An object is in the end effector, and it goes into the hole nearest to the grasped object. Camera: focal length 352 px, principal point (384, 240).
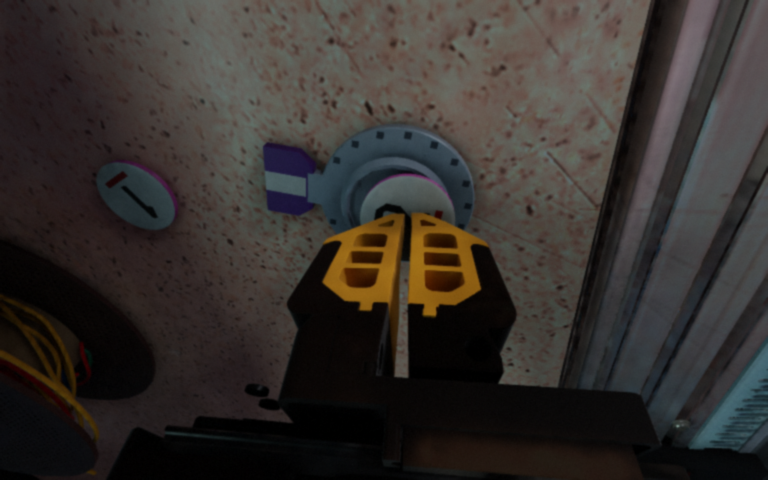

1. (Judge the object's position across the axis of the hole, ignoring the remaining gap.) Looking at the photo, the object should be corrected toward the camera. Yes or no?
No
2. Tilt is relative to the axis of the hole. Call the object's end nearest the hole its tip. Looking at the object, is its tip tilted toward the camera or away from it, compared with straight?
away
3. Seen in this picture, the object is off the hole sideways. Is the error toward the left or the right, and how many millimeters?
Toward the right, 6.2 mm
